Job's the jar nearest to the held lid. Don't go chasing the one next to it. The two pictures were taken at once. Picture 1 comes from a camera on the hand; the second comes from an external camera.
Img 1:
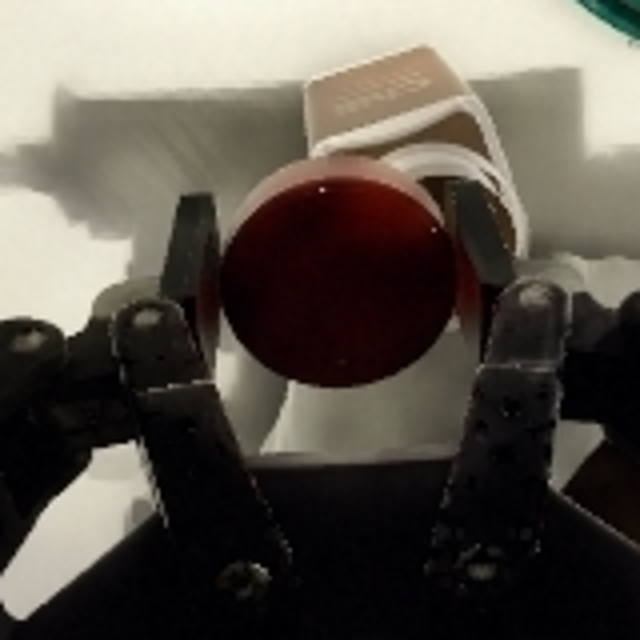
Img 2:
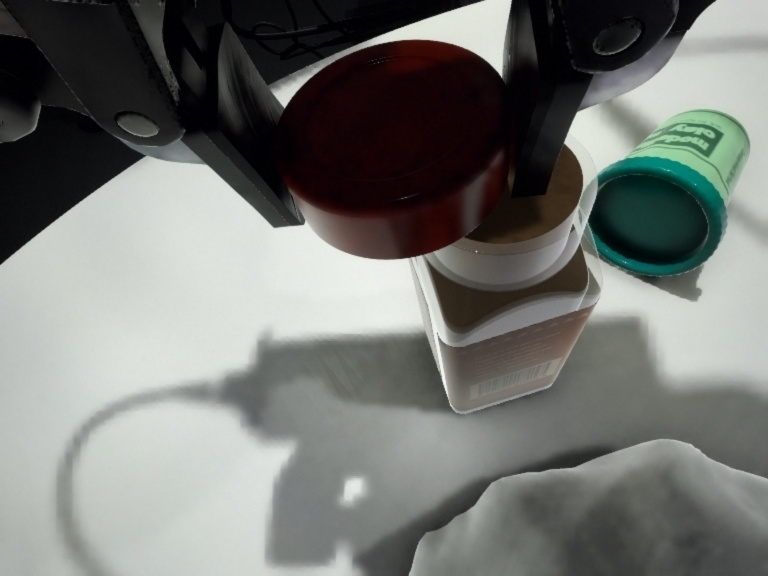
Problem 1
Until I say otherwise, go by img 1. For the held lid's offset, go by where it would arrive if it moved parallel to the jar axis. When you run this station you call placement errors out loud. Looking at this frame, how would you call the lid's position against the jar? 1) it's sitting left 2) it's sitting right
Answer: 1
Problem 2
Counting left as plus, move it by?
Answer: -19.9 mm
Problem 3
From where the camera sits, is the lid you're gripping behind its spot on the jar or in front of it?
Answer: In front
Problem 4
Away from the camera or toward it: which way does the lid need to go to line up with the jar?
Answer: away
